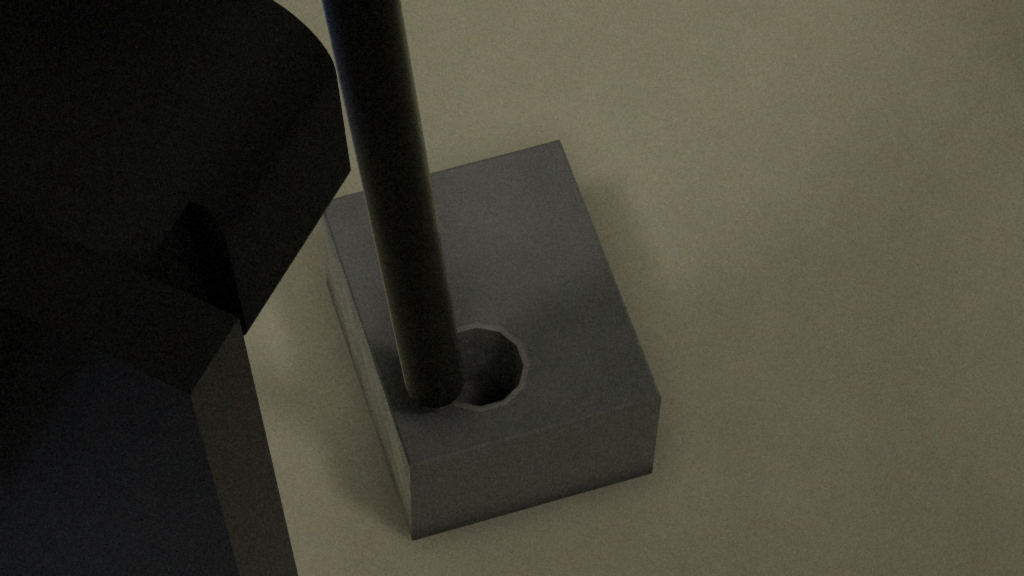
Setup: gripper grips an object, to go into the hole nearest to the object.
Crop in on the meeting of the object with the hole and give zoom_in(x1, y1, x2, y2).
zoom_in(280, 220, 570, 510)
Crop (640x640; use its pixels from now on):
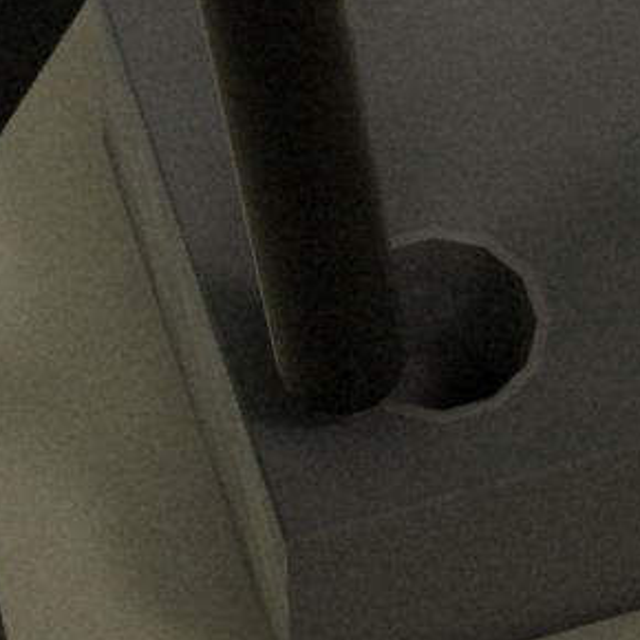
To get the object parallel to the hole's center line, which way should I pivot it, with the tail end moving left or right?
Right
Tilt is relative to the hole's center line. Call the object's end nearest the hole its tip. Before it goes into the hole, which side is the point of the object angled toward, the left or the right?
It's angled toward the right.
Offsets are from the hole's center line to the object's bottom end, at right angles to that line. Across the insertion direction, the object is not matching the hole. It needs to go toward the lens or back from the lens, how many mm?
Back from the lens, 6 mm.
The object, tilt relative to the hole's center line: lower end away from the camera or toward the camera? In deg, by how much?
Away, 4°
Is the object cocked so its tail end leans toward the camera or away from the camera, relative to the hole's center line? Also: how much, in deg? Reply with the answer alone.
Toward, 4°
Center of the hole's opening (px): (438, 323)
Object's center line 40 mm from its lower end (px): (288, 79)
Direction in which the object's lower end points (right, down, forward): [0.06, 0.44, 0.89]
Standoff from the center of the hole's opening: 6 mm
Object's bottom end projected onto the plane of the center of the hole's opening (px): (342, 397)
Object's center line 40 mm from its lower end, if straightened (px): (335, 34)
